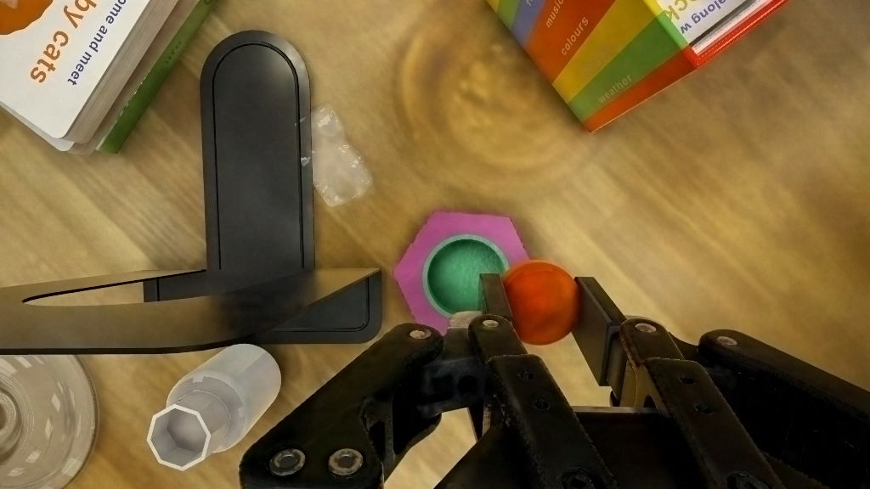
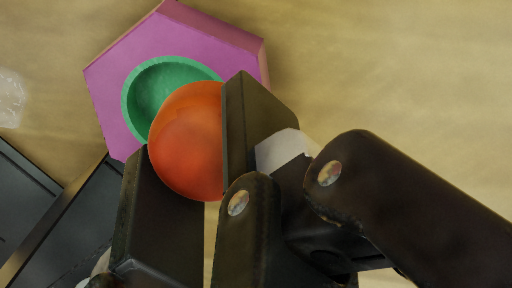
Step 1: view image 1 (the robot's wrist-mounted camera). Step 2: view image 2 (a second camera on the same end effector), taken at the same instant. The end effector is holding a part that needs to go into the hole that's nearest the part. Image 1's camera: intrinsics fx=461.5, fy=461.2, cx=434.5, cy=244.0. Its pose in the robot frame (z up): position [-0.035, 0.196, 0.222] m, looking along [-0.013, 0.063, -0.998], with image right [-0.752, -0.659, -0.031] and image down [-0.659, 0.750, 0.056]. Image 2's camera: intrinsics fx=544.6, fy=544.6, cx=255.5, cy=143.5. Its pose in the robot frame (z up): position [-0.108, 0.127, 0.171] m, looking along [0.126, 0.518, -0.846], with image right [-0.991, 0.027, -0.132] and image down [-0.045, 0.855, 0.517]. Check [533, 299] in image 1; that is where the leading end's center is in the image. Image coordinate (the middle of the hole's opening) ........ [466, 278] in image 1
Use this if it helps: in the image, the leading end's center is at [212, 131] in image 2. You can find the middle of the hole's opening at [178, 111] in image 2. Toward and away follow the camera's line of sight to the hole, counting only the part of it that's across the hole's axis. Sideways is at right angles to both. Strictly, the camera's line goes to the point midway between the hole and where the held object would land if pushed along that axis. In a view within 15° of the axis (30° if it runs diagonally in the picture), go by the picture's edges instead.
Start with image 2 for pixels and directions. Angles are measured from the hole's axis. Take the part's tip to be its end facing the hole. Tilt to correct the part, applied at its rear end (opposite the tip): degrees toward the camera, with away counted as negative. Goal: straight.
-2.3°

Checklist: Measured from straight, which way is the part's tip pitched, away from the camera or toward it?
The tip is pitched 2.3° away from the camera.

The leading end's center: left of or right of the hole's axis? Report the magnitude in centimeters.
1.16 cm right

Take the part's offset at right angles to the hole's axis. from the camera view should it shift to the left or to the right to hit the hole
to the left

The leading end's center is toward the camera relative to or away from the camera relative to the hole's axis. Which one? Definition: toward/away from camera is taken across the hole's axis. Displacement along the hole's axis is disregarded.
Toward

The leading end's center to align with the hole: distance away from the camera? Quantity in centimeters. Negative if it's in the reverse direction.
2.07

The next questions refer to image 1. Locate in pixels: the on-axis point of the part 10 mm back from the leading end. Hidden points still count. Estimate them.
[539, 304]

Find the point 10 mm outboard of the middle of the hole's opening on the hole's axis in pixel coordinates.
[467, 281]

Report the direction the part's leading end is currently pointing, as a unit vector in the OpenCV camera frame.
[-0.02, -0.07, 1.00]

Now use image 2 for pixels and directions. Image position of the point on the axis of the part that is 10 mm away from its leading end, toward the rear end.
[206, 150]

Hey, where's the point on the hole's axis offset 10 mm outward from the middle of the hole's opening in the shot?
[170, 125]

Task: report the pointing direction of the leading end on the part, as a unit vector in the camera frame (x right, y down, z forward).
[0.09, -0.50, 0.86]

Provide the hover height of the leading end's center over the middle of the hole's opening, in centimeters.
3.48

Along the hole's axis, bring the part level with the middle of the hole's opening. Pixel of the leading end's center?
[234, 76]

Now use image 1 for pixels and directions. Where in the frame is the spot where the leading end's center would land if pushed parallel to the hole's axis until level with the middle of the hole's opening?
[519, 285]

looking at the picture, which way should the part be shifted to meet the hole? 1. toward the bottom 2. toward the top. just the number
2

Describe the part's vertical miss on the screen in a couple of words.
Too far down

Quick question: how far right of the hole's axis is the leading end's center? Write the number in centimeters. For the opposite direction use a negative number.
2.35
